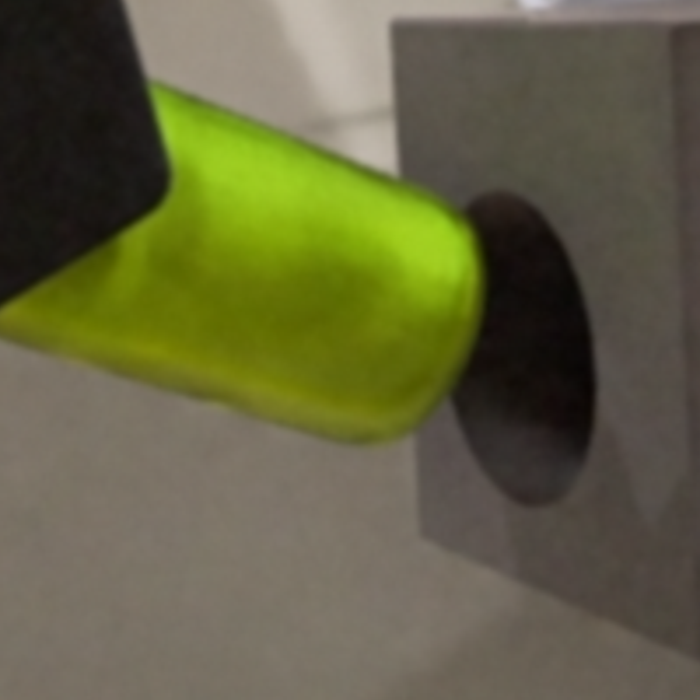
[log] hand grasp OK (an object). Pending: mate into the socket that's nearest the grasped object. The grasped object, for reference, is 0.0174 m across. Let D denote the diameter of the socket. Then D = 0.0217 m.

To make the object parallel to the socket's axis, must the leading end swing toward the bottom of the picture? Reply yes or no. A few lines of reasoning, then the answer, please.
Leading end at (413, 326)
20 mm back along its center line: (144, 231)
If it were straight, that would be at (117, 371)
The difference has a component of 133.0 px toward the top of the picture
At about 16.54 px/mm, that's 133.0 / 16.54 = 8.0 mm
Its back end leans asin(8.0 / 20) = 24° that way, so its leading end points toward the bottom of the picture
Final answer: No

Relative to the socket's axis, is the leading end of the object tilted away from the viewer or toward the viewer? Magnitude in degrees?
Away, 9°
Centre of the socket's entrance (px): (512, 348)
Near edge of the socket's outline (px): (593, 337)
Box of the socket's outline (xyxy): [437, 189, 596, 507]
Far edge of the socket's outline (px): (441, 359)
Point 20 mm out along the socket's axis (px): (234, 394)
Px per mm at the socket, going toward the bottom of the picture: 14.8
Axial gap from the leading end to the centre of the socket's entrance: 7.4 mm
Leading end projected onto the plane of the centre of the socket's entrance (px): (511, 311)
